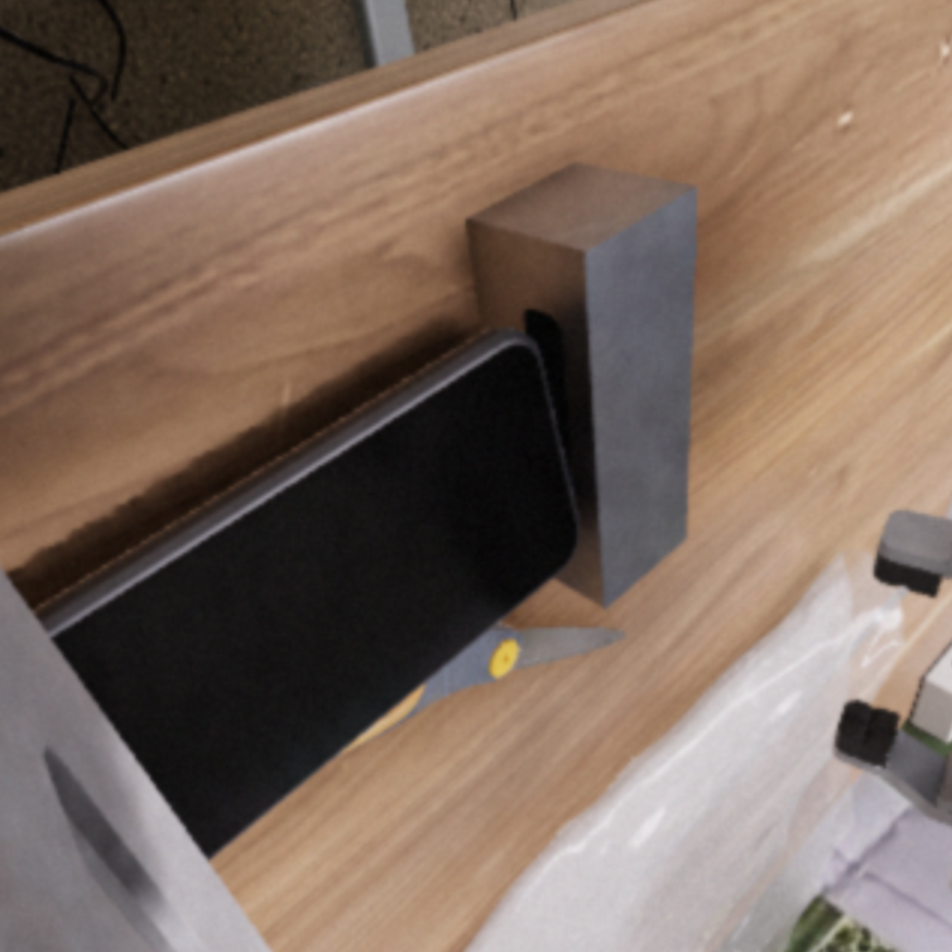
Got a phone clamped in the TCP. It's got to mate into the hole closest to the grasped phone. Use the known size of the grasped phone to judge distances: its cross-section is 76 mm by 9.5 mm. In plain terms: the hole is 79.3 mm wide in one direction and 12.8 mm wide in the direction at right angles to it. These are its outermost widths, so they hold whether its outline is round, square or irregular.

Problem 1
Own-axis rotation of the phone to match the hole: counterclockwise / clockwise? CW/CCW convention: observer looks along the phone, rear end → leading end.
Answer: clockwise
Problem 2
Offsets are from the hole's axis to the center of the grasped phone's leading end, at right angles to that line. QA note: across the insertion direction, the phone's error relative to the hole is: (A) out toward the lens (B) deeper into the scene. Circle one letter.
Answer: A
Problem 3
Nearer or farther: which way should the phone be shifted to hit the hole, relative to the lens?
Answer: Farther
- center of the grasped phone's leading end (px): (553, 439)
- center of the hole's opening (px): (552, 440)
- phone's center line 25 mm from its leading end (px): (488, 487)
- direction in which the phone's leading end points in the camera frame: [0.74, -0.53, 0.42]
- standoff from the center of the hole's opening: 1.9 mm
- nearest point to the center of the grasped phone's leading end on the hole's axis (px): (548, 443)
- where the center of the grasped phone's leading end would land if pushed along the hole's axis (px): (558, 436)
